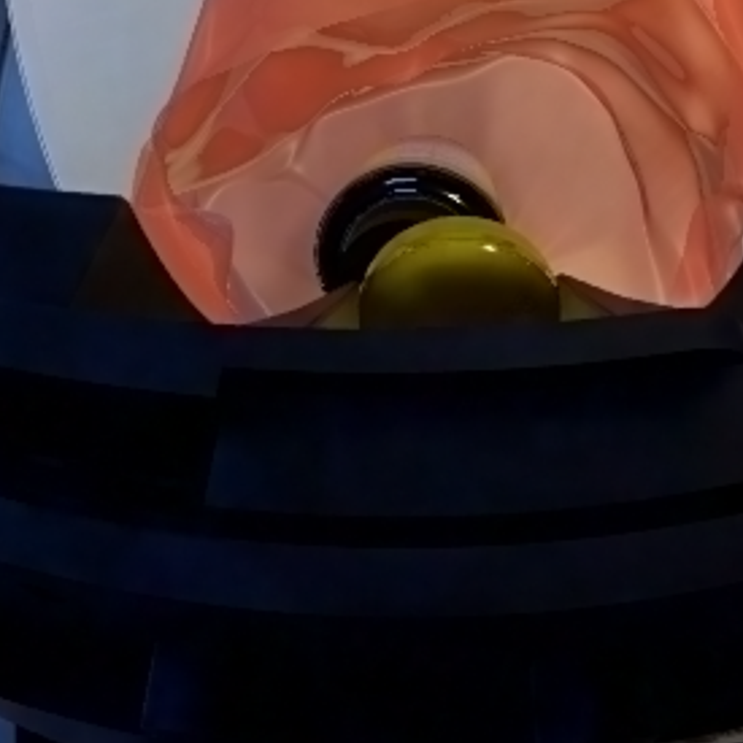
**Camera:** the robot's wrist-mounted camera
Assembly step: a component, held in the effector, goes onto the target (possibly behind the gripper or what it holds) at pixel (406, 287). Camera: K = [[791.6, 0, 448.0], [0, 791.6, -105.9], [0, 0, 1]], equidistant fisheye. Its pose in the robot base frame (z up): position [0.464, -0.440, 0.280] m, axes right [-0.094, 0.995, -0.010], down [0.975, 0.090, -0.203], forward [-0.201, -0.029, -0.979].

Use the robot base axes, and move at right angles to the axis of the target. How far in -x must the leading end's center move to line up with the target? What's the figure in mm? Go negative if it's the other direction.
-1.2
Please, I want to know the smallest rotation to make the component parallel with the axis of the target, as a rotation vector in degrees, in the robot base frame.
[2, -8, 0]
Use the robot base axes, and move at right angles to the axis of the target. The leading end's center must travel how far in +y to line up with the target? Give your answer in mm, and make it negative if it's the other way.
-11.4
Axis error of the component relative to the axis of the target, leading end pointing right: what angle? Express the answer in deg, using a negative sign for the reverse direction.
-2
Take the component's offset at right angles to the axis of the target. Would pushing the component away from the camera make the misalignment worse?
No
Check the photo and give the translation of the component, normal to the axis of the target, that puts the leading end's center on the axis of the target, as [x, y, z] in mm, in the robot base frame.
[1.2, -11.4, 0.0]
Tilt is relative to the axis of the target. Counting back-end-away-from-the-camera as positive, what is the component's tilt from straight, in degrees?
8 degrees
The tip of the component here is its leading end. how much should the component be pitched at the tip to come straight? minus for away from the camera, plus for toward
-8°
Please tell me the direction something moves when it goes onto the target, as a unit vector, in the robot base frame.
[0.00, 0.00, -1.00]
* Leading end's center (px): (459, 305)
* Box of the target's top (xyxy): [334, 219, 479, 352]
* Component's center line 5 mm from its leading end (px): (459, 315)
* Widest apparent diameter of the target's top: 145 px
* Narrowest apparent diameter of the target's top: 132 px
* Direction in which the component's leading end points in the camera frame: [0.00, 0.07, 1.00]
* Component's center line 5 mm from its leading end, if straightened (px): (459, 312)
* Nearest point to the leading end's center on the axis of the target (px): (402, 305)
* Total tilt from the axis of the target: 8°
